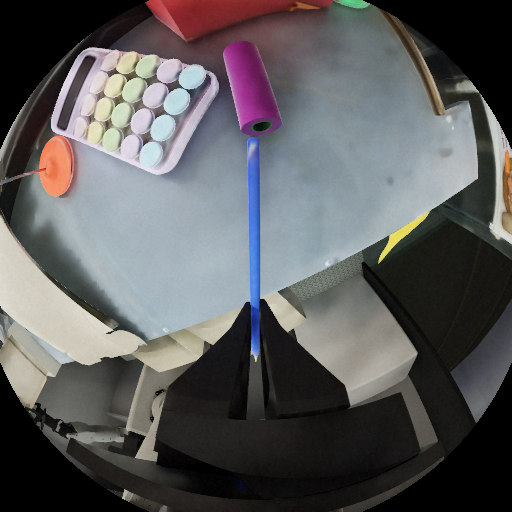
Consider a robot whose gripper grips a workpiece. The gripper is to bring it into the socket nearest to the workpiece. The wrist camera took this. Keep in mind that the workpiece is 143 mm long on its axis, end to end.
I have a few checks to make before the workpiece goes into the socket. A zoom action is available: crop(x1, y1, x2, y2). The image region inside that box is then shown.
crop(200, 90, 310, 200)
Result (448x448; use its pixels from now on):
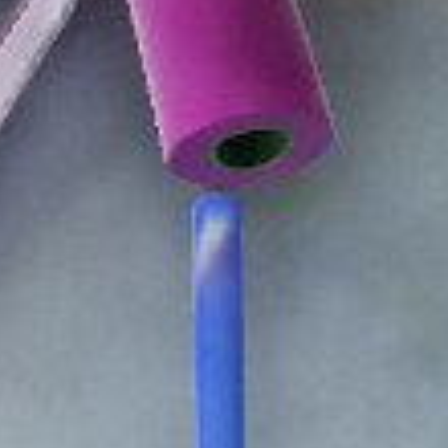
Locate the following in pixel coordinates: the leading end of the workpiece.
[218, 193]
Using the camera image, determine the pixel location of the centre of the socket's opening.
[251, 150]
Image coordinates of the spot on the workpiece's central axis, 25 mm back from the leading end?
[220, 400]
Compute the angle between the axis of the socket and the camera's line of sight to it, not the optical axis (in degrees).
64°
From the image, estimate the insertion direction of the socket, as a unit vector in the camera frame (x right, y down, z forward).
[-0.20, -0.96, -0.21]
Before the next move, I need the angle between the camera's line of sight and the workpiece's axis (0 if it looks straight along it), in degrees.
75°
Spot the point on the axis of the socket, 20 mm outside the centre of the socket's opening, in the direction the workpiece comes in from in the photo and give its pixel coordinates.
[287, 295]
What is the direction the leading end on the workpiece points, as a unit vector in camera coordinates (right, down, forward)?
[-0.01, -0.94, -0.35]
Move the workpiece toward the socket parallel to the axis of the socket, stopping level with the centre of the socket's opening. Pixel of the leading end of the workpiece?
[206, 145]
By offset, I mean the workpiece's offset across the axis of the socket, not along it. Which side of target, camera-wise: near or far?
Near.
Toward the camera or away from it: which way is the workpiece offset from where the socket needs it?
Toward
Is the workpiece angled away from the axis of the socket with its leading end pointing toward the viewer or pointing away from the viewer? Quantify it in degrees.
Toward, 7°
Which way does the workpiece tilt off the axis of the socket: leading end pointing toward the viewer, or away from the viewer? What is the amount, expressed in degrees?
Toward, 7°
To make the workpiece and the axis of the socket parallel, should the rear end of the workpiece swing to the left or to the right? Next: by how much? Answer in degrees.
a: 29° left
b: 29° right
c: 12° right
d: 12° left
c
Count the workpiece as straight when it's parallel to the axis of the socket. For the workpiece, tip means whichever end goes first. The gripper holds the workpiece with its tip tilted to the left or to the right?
The tip is tilted to the right.
